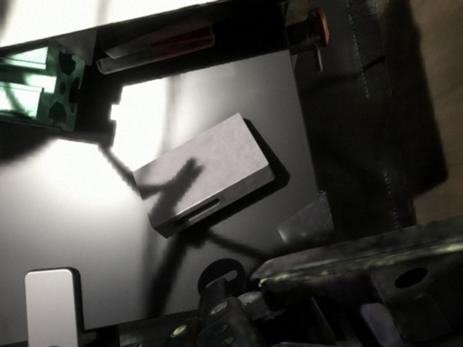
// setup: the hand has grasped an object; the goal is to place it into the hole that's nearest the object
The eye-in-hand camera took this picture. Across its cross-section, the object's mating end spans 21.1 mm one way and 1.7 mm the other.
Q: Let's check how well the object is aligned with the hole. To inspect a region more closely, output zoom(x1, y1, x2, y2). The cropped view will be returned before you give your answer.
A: zoom(70, 160, 240, 330)
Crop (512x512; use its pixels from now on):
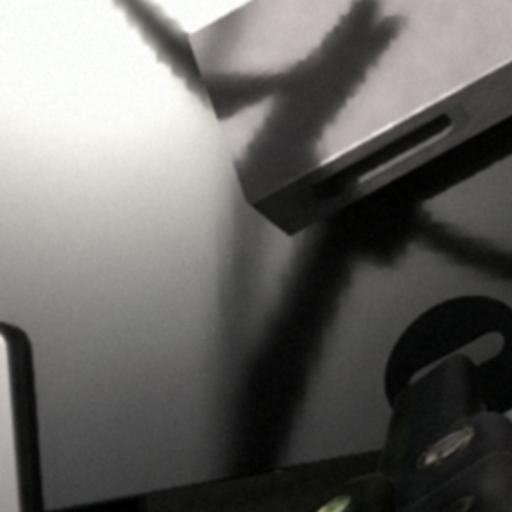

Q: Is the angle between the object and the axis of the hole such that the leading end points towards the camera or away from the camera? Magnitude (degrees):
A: 15° away

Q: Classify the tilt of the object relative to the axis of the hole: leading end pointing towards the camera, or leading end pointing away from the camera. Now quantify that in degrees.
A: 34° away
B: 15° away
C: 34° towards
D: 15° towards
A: B

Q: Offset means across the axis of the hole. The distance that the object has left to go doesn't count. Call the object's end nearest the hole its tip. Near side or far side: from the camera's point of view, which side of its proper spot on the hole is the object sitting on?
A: Near side

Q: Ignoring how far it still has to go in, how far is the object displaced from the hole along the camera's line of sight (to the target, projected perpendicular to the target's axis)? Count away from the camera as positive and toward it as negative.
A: -13.0 mm

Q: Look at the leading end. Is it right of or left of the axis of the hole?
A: Left

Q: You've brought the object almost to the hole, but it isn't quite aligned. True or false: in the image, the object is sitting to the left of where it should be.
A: True

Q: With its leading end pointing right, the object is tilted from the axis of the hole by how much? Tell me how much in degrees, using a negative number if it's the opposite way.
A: 1

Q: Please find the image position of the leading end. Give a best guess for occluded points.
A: (434,307)

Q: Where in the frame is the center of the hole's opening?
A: (382,159)

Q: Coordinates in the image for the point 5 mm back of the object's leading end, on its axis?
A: (445,333)

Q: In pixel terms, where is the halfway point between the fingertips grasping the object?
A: (465,437)

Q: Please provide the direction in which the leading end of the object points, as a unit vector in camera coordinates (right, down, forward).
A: [-0.32, -0.59, 0.74]

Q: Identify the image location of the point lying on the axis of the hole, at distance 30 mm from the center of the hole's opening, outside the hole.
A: (450,316)

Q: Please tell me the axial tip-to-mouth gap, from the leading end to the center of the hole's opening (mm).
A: 33.1

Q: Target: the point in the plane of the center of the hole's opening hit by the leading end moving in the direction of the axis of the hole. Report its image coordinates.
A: (356,124)

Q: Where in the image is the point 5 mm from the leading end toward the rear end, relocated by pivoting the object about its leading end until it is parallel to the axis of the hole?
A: (448,337)
